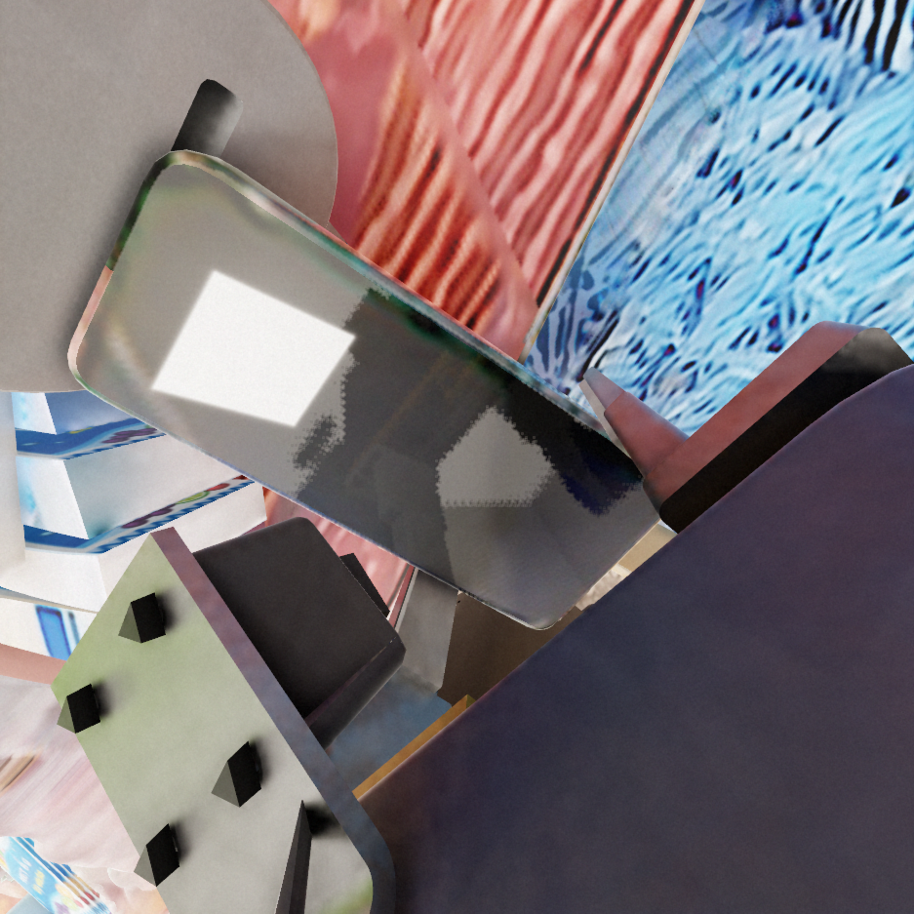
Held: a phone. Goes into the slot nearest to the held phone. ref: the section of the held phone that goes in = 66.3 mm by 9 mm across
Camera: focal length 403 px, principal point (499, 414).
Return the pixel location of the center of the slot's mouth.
(162, 227)
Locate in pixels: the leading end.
(115, 261)
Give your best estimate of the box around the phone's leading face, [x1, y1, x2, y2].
[56, 146, 178, 361]
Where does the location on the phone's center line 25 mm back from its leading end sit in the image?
(230, 330)
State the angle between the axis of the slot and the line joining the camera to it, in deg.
46.0°
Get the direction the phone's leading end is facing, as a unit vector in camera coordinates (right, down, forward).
[-0.76, -0.53, -0.38]
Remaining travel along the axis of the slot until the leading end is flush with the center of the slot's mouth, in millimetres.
1.6 mm
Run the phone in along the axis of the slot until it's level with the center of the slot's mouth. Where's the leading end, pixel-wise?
(109, 256)
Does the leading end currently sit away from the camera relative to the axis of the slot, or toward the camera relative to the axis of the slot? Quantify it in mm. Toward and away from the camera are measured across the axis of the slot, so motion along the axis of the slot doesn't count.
toward, 1.0 mm
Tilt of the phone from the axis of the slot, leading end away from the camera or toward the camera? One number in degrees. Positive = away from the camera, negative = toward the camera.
-21.5
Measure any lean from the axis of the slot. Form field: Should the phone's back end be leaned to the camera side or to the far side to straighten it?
The back end should be leaned 21.5° to the camera side.
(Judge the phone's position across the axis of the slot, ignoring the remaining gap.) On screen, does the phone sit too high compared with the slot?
No
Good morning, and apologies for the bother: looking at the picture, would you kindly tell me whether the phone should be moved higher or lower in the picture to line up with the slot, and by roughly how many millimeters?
Higher, by 12.3 mm
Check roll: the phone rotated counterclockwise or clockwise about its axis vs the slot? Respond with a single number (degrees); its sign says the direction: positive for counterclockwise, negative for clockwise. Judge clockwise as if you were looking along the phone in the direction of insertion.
-0.6
